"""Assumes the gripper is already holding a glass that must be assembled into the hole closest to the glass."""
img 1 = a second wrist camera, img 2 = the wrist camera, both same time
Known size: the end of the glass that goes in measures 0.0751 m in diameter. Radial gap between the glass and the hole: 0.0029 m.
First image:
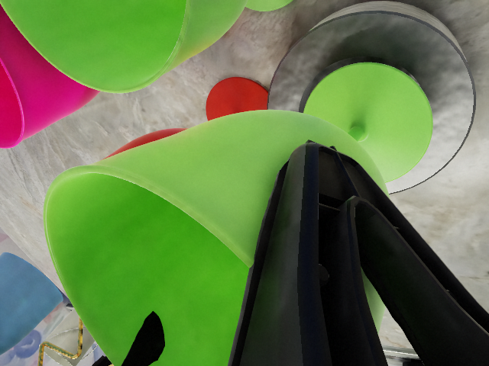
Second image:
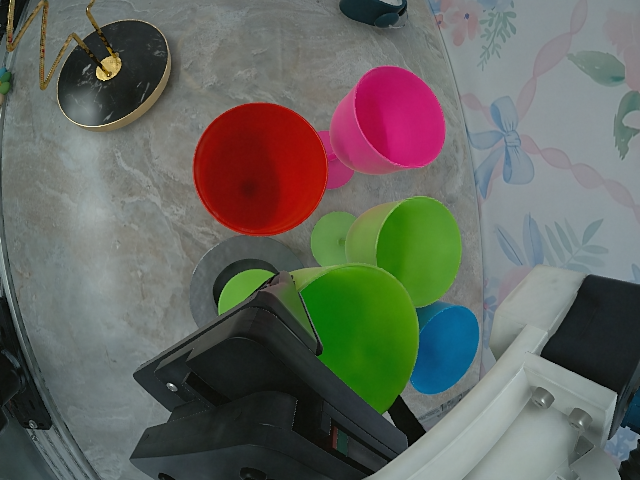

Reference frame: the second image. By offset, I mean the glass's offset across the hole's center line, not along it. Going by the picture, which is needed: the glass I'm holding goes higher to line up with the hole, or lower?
higher

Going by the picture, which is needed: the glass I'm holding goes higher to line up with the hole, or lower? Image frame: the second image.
higher

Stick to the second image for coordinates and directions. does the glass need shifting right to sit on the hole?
no

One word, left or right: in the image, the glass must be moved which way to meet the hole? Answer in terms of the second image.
left

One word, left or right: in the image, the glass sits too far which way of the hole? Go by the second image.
right

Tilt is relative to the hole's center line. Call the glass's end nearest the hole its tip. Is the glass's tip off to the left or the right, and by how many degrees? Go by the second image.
The left, 9°

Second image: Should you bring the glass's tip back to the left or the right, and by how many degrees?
The right, 9°

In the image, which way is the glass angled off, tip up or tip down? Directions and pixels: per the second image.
Tip down
